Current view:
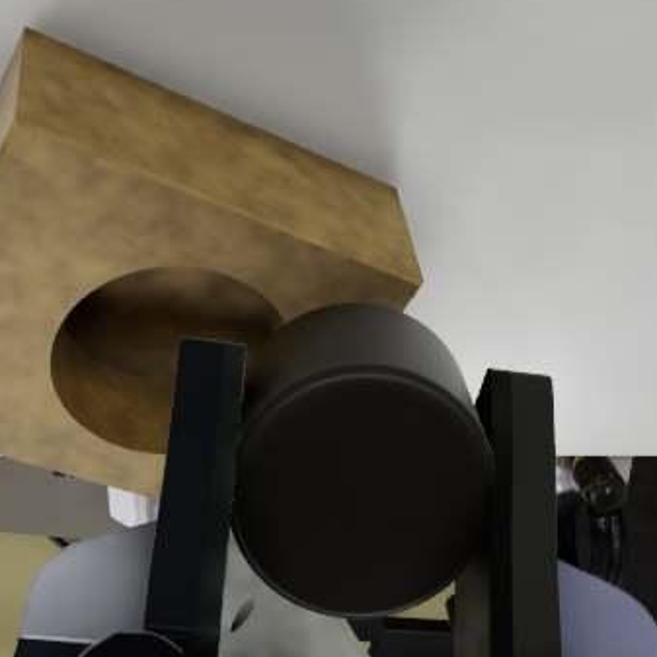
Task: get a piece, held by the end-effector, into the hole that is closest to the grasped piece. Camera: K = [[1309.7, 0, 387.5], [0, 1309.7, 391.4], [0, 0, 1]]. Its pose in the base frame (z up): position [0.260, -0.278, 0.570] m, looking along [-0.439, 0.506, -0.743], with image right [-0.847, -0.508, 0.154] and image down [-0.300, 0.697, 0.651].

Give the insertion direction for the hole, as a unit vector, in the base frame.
[0.00, 0.00, -1.00]
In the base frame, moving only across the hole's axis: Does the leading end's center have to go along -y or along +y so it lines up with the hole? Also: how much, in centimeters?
0.94 cm +y
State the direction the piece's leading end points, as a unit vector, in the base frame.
[-0.27, 0.32, -0.91]
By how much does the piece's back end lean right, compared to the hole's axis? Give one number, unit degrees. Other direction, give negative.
-3
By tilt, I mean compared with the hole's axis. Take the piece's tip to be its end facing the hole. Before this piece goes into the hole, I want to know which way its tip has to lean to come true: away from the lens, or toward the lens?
Toward the lens
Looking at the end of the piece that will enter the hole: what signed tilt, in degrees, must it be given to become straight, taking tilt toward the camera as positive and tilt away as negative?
24°
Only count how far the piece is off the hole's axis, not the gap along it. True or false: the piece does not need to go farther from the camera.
True
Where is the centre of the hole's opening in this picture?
(173, 365)
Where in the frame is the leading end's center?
(351, 418)
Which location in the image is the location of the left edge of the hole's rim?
(50, 380)
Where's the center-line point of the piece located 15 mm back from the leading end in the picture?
(357, 458)
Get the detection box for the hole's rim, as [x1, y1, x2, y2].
[50, 266, 292, 453]
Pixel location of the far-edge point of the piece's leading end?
(360, 529)
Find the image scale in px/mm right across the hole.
7.7
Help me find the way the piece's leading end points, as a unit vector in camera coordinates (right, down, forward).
[-0.08, -0.29, 0.95]
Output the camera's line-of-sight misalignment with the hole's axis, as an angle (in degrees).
40
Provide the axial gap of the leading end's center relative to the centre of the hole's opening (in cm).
1.13
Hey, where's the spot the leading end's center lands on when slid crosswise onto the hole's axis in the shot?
(176, 423)
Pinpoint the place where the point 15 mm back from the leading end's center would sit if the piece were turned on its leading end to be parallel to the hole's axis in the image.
(368, 502)
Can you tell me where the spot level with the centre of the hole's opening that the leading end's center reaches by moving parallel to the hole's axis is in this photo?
(340, 361)
